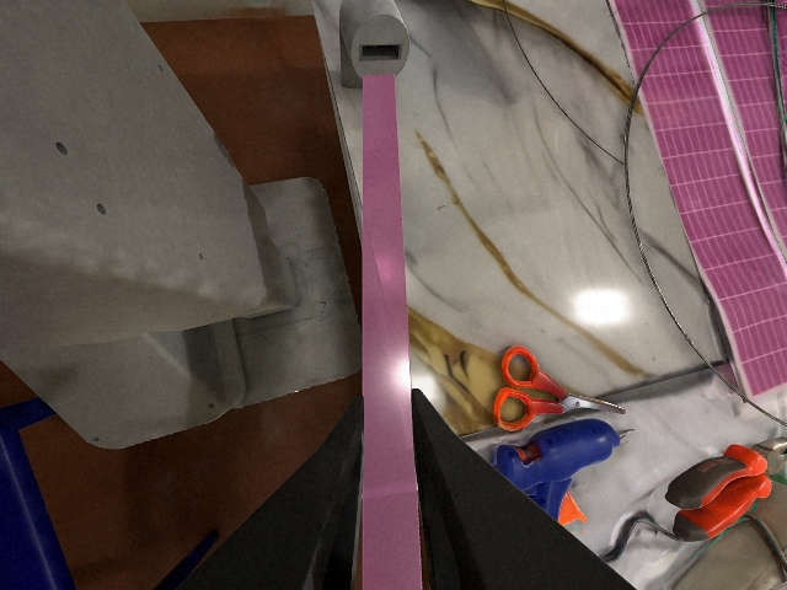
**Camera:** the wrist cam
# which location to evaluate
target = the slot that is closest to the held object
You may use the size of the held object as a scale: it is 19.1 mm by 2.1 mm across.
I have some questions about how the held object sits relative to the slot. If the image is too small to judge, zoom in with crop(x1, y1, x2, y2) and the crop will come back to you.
crop(310, 20, 480, 190)
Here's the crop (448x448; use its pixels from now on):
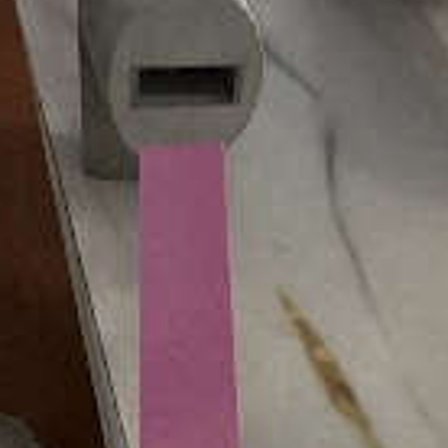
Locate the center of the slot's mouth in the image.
[186, 86]
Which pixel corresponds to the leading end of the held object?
[181, 147]
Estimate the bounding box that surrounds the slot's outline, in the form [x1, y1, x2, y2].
[137, 66, 236, 106]
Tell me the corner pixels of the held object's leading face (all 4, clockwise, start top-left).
[139, 144], [223, 140], [223, 150], [140, 154]
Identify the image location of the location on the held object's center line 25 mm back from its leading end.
[183, 224]
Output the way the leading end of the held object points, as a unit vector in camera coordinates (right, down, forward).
[-0.04, -0.94, 0.34]
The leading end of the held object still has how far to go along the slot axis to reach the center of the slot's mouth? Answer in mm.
31.7 mm
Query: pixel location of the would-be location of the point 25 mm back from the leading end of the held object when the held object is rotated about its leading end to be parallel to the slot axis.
[210, 223]
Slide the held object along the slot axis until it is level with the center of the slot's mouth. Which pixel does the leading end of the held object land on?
[149, 60]
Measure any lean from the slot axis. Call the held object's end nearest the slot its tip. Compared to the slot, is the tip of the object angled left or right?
Right.
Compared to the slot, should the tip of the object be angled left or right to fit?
Left.
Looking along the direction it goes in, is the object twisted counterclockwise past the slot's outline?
Yes.
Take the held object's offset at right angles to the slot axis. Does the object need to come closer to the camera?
No.
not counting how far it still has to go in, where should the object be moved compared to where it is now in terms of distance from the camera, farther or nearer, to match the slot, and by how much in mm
farther, 9.6 mm
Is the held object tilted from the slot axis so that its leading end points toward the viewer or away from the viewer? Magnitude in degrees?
6° away
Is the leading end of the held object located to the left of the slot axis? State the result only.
Yes
